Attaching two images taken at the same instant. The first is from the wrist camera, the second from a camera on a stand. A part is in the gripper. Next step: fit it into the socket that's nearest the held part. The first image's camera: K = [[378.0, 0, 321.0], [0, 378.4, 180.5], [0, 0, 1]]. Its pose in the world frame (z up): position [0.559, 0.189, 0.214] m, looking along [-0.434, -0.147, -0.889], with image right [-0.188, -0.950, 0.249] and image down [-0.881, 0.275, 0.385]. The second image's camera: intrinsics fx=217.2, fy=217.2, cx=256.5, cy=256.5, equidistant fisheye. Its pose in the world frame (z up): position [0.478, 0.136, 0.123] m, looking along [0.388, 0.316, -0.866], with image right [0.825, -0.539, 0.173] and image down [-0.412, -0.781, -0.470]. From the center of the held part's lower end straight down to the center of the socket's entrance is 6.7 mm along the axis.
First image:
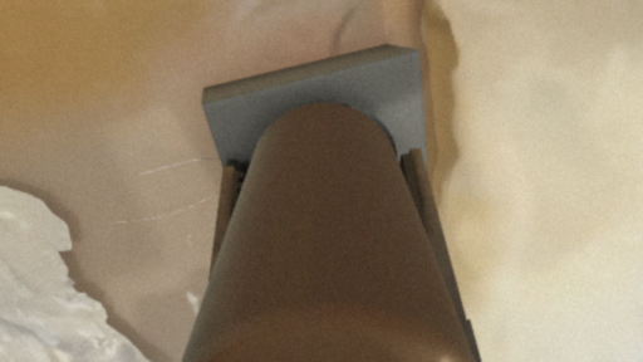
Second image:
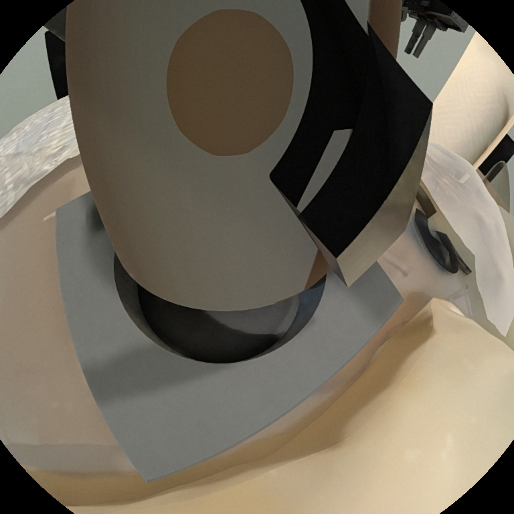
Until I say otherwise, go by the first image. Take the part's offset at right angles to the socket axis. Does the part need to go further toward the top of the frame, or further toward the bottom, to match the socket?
Further toward the bottom

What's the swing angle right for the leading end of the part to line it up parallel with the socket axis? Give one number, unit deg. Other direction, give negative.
-15
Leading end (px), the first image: (324, 173)
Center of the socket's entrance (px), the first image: (332, 173)
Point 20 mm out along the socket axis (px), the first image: (347, 193)
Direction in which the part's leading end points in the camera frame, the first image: [0.00, -0.40, 0.92]
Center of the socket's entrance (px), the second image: (221, 244)
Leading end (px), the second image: (228, 209)
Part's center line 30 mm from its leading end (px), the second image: (229, 81)
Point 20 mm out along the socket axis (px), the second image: (225, 187)
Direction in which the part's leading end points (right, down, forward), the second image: [-0.07, 0.67, 0.74]
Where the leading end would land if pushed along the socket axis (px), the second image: (227, 225)
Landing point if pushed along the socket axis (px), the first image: (320, 167)
